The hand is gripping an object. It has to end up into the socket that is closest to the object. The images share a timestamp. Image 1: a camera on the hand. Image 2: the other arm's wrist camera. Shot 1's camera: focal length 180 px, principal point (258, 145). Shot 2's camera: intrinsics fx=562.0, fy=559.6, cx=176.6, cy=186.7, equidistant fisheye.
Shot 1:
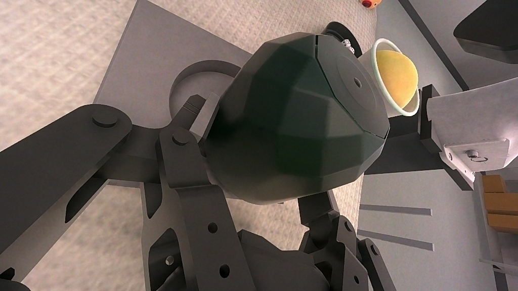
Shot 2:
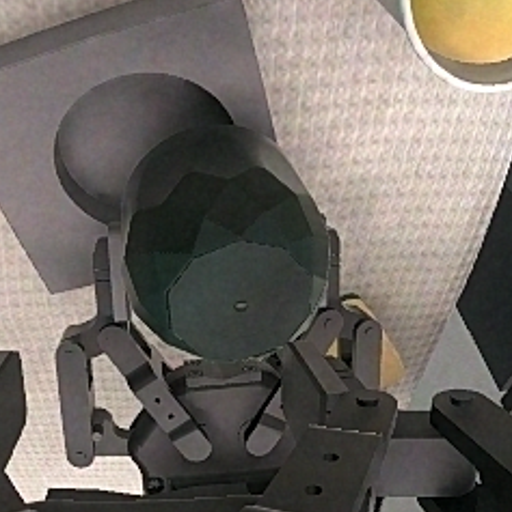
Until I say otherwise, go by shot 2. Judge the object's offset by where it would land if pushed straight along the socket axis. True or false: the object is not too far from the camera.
False

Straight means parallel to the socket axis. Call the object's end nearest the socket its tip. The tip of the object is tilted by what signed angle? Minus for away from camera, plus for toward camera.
-11°

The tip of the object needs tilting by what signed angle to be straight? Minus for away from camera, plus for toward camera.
+11°

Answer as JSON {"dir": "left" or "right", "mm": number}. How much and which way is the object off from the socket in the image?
{"dir": "right", "mm": 25}
